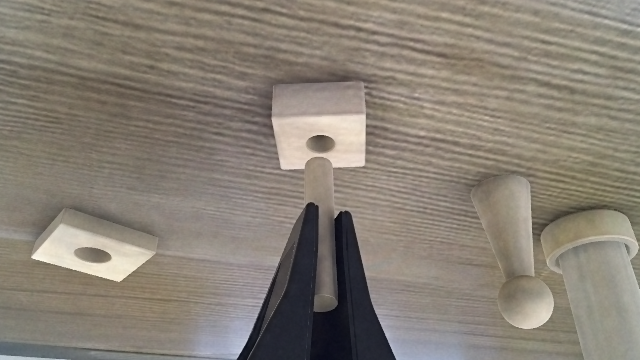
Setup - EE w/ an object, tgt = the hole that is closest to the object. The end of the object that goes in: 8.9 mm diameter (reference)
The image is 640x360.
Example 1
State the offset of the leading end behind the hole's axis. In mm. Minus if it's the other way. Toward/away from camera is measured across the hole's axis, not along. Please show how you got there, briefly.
Leading end at (318, 165), hole at (320, 145)
Gap along the axis ≈ 13.5 mm
Pushed straight in, it lands at (318, 132)
Its miss has a component of 13.0 px toward the viewer
Scale that way ≈ 1.88 px/mm
Offset = 13.0 / 1.88 = 6.9 mm
So: -6.9
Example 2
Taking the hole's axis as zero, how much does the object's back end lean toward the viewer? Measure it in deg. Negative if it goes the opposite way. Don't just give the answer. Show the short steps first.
Leading end at (318, 165)
30 mm back along its center line: (320, 244)
If it were straight, that would be at (319, 250)
The difference has a component of 6.1 px toward the viewer
At about 1.66 px/mm, that's 6.1 / 1.66 = 3.7 mm
Its back end leans asin(3.7 / 30) = 7° that way, so its leading end points away from the viewer
So: 7
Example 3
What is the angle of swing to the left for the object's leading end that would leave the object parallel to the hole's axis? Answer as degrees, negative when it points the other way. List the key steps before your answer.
Leading end at (318, 165)
30 mm back along its center line: (320, 244)
If it were straight, that would be at (319, 250)
The difference has a component of 1.1 px to the right
At about 3.56 px/mm, that's 1.1 / 3.56 = 0.3 mm
Its back end leans asin(0.3 / 30) = 1° that way, so its leading end points to the left
So: -1
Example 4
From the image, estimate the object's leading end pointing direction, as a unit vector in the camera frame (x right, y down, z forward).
[-0.02, -0.75, 0.66]
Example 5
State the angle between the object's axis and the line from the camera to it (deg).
47 degrees
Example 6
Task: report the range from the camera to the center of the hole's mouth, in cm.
18.8 cm
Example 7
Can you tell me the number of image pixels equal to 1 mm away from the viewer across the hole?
1.8
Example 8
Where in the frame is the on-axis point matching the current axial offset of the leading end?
(320, 177)
